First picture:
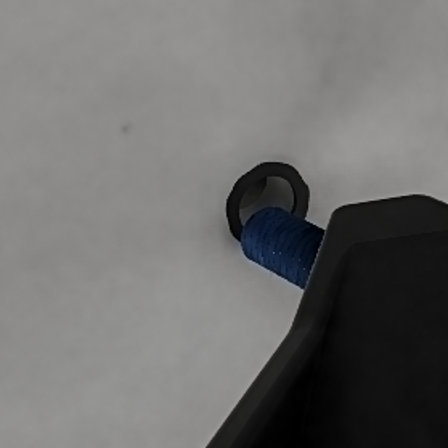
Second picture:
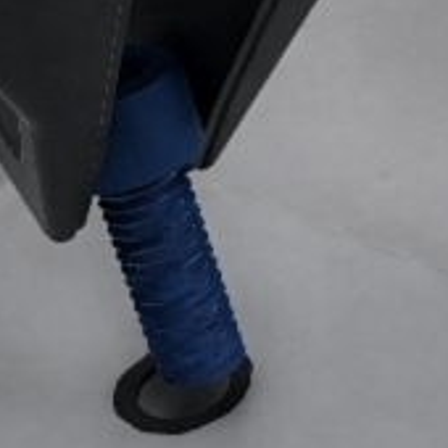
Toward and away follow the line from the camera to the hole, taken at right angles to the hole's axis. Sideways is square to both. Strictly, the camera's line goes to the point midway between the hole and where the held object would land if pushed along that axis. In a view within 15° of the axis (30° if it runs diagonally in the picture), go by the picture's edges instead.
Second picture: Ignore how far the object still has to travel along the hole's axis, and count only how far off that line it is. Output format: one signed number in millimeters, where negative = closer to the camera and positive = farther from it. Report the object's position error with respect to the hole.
-2

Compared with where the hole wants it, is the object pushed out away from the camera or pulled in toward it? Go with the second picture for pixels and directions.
Pulled in

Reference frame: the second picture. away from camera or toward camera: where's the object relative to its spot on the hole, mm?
toward camera, 2 mm

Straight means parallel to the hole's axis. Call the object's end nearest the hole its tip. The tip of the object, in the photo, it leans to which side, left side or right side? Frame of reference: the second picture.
right

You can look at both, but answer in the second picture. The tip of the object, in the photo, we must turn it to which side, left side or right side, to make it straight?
left

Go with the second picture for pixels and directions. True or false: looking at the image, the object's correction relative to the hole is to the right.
False

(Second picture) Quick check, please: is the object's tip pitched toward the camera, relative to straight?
Yes

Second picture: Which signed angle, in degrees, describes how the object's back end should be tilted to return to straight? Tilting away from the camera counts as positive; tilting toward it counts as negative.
-12°
